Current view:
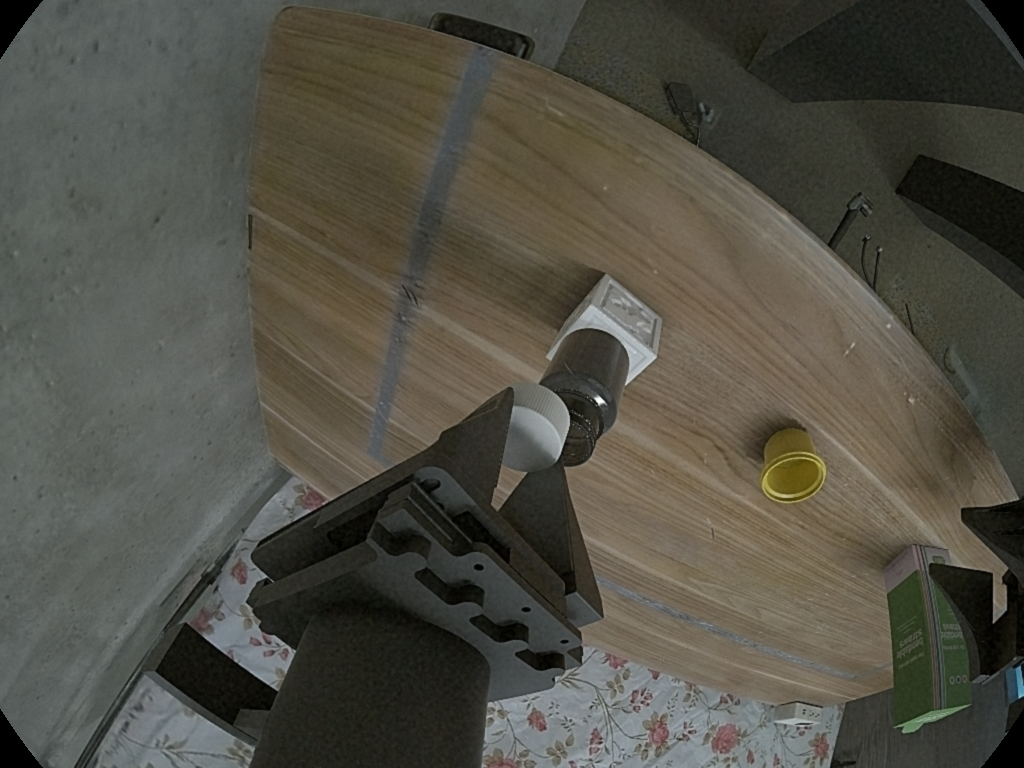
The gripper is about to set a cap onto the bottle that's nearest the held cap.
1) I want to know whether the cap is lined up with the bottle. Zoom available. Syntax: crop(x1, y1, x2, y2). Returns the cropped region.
crop(420, 310, 610, 500)
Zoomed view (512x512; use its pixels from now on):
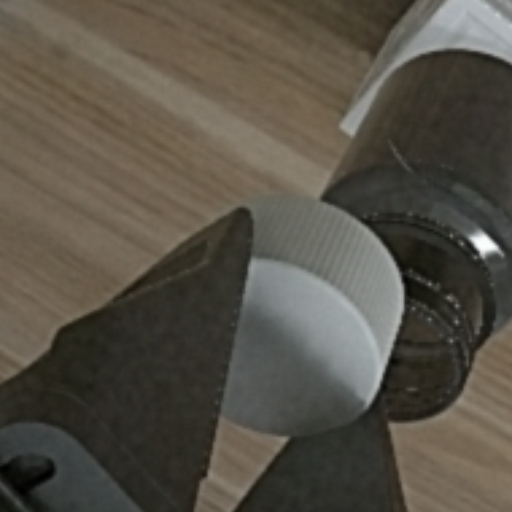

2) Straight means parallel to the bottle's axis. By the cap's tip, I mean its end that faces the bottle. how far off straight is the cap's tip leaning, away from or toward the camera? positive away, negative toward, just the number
+5°

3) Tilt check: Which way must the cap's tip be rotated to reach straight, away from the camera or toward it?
The tip must be rotated 5° toward the camera.

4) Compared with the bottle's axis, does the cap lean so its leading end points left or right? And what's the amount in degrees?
3 deg left

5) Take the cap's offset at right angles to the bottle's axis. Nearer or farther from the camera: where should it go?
farther

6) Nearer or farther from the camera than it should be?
nearer
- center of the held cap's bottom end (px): [296, 285]
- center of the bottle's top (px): [376, 361]
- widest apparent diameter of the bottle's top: 182 px
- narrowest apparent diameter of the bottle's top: 124 px
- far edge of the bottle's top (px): [348, 414]
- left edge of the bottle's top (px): [292, 323]
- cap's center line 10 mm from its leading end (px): [280, 321]
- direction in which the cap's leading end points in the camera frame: [0.30, -0.53, 0.79]
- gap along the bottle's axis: 4.2 mm
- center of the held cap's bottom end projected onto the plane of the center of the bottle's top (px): [304, 270]
